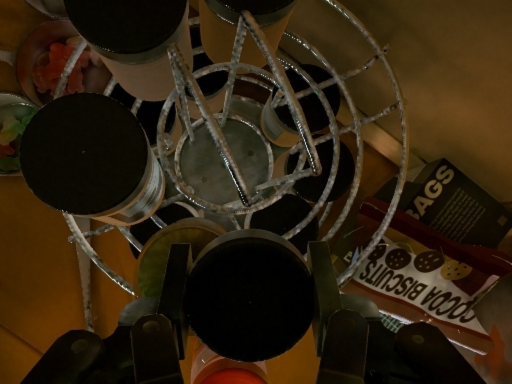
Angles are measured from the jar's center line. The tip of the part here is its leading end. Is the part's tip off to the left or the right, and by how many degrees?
The right, 4°

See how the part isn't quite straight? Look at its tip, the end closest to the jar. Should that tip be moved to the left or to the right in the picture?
Left

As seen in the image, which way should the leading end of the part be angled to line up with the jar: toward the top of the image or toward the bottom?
bottom

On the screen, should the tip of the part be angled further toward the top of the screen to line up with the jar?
No

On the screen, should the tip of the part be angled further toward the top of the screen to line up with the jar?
No

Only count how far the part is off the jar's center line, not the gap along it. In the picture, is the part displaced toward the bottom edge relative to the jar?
Yes

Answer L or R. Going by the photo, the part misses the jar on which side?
R

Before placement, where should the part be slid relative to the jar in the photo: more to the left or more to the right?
It should be slid more to the left.
